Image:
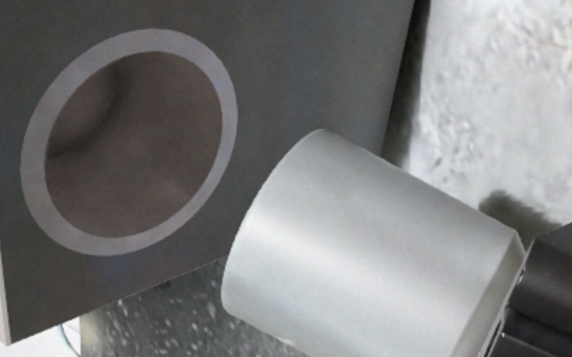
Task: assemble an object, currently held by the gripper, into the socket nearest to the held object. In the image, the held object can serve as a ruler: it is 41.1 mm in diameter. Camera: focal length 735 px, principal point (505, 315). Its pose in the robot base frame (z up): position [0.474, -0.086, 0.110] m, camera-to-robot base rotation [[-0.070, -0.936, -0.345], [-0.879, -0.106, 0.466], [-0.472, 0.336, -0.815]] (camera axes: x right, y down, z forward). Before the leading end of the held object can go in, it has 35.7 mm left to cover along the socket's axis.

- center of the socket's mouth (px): (142, 149)
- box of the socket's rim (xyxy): [44, 51, 222, 237]
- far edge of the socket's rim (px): (201, 186)
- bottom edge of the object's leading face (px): (229, 313)
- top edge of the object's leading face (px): (330, 132)
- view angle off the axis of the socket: 46°
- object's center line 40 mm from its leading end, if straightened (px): (440, 324)
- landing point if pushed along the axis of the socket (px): (156, 142)
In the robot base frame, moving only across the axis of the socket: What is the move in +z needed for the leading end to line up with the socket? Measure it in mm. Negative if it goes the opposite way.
3.2
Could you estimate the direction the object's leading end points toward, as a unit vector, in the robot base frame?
[0.51, 0.81, 0.29]
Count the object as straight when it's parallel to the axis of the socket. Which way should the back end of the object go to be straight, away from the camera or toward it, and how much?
Toward the camera, 17 degrees.
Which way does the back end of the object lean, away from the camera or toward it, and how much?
Away from the camera, 17 degrees.
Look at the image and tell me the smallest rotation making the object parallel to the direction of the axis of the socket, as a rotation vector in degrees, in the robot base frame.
[-15, 7, 6]
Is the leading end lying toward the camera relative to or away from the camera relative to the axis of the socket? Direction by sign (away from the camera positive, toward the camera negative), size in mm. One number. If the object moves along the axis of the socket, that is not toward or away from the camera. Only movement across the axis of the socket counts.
1.9
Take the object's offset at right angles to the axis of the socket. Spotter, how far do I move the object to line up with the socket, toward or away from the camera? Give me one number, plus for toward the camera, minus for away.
+1.9 mm
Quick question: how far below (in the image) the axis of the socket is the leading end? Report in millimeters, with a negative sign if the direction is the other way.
-2.8
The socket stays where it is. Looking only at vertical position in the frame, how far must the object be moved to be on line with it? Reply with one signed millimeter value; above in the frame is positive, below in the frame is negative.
-2.8 mm
